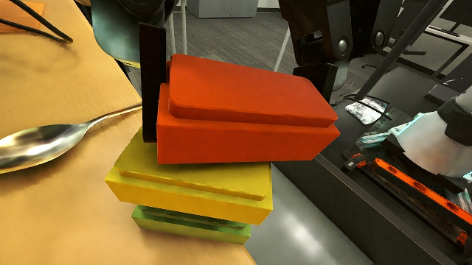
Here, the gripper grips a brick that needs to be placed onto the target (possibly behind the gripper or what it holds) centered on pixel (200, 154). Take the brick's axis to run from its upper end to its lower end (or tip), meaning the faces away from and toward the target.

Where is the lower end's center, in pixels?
(238, 131)
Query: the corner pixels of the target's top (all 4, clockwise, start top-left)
(145, 119), (268, 143), (270, 197), (109, 168)
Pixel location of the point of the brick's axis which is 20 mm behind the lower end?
(255, 95)
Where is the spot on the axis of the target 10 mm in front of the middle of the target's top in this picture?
(201, 138)
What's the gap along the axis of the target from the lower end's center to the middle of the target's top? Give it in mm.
5.7 mm
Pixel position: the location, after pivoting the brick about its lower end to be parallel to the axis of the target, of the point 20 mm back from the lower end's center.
(248, 93)
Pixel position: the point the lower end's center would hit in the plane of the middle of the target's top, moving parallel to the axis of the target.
(236, 139)
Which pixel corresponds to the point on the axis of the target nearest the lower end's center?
(201, 145)
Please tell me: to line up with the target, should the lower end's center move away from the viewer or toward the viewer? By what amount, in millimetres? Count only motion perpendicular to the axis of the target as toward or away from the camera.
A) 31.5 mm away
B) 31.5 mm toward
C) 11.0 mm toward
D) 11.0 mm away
C
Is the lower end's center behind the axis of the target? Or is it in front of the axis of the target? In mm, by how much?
behind, 11.0 mm
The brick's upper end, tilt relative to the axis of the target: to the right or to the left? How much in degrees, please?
right, 8°
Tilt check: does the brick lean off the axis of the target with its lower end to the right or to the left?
left
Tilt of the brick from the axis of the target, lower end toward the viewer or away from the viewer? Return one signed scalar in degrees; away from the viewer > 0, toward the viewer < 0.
+1
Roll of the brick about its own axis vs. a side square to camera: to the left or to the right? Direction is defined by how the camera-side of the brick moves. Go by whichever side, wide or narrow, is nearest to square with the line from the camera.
right
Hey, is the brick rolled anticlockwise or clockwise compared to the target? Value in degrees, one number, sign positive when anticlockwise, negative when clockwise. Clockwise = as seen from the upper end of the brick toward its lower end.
+19
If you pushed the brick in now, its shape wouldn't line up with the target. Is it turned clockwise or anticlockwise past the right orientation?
It's turned anticlockwise past it.
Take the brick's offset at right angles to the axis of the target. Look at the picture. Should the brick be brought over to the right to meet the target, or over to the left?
left
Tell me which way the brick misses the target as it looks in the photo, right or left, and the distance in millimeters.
Right, 14.5 millimeters
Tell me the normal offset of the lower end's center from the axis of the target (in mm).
18.2 mm
